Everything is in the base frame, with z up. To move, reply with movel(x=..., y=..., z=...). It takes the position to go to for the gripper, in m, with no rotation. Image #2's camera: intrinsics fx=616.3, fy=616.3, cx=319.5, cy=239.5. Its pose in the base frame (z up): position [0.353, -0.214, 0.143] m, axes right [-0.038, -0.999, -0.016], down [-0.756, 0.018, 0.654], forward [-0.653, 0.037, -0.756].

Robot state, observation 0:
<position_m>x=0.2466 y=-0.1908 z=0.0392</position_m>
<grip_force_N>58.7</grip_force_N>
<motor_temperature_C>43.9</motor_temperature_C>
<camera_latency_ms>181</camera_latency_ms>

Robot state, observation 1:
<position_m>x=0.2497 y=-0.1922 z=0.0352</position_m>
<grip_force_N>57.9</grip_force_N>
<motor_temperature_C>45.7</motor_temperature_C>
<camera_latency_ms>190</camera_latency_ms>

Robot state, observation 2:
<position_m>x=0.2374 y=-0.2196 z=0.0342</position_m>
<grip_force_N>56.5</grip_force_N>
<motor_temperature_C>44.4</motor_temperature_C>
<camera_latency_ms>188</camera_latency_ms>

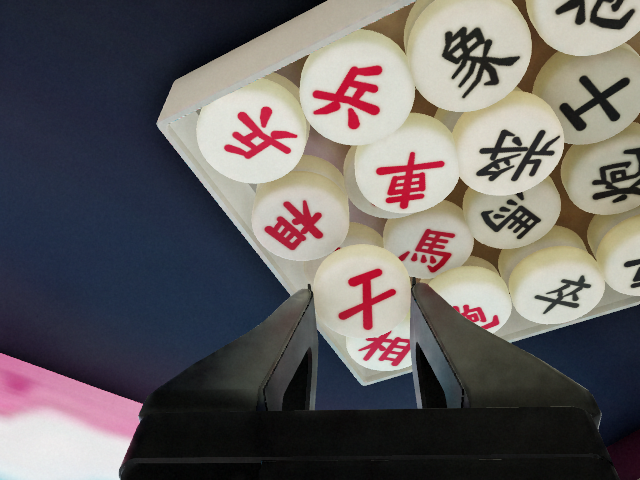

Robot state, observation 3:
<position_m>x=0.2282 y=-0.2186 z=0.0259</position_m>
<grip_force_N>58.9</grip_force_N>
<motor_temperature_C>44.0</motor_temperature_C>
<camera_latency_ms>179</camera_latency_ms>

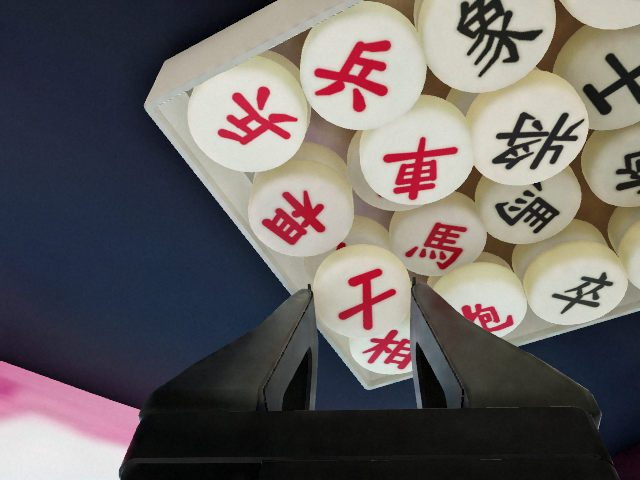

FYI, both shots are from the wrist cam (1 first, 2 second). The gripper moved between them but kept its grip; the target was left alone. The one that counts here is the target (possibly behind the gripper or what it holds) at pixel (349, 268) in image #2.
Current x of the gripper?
0.2282

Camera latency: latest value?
179 ms

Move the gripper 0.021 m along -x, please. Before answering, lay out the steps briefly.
Now at x=0.2282 y=-0.2186 z=0.0259
Move by x=-0.0210 y=0.0000 z=0.0000
x: 0.2282 - 0.0210 = 0.2072
y: -0.2186 + 0.0000 = -0.2186
z: 0.0259 + 0.0000 = 0.0259
Answer: movel(x=0.2072, y=-0.2186, z=0.0259)

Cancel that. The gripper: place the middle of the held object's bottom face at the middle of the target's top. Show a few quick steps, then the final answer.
Now at x=0.2282 y=-0.2186 z=0.0259
Move by x=-0.0003 y=0.0031 z=-0.0064
x: 0.2282 - 0.0003 = 0.2279
y: -0.2186 + 0.0031 = -0.2155
z: 0.0259 - 0.0064 = 0.0195
Answer: movel(x=0.2279, y=-0.2155, z=0.0195)
